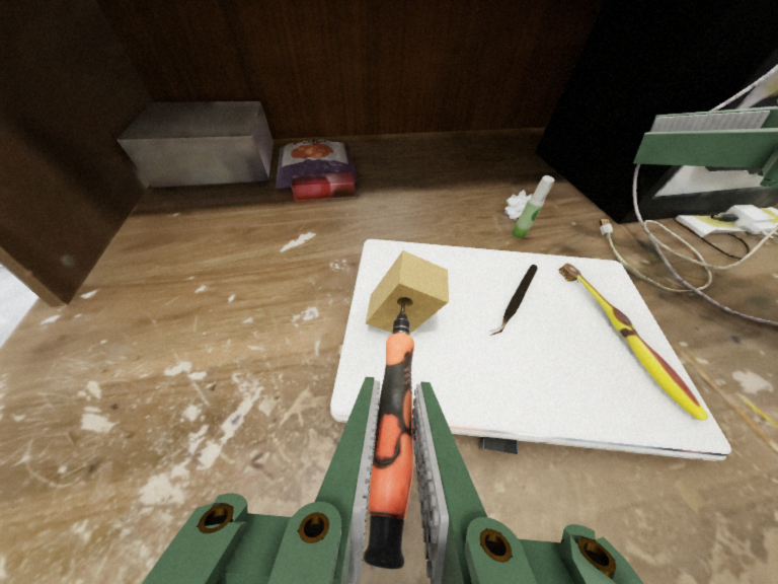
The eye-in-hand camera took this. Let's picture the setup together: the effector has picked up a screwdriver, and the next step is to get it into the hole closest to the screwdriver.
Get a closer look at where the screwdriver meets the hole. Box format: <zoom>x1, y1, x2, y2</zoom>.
<zoom>360, 270, 470, 380</zoom>
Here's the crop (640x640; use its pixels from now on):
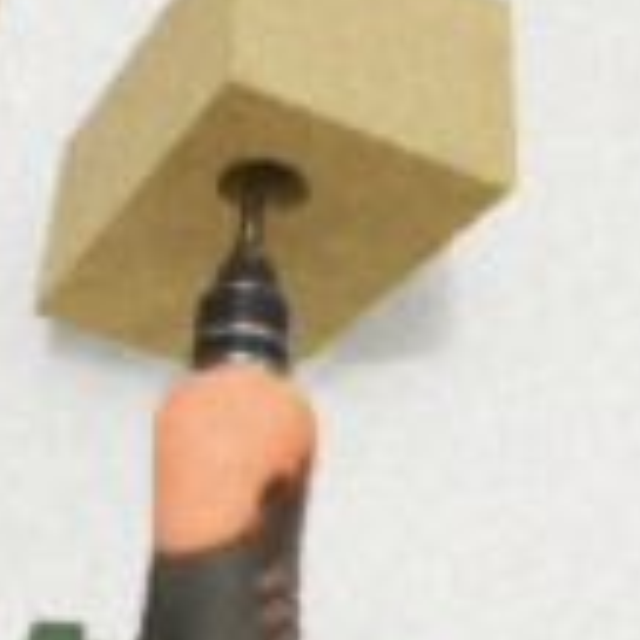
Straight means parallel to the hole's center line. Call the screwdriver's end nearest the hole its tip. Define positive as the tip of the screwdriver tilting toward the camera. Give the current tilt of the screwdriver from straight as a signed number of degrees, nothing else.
-5
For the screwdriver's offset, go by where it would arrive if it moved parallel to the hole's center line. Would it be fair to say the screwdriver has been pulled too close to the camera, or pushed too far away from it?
pulled
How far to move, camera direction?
4.3 mm away from the camera.
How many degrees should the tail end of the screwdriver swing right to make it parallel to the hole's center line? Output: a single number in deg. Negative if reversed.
-1
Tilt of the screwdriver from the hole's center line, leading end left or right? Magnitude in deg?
left, 1°
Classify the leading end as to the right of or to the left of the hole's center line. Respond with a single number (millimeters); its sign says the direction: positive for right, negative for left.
-1.1
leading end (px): (254, 188)
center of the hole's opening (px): (263, 187)
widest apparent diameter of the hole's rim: 94 px
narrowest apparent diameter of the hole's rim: 54 px
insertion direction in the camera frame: [0.11, -0.79, 0.61]
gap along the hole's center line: 3.4 mm
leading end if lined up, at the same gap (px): (261, 209)
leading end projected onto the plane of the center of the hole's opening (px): (256, 166)
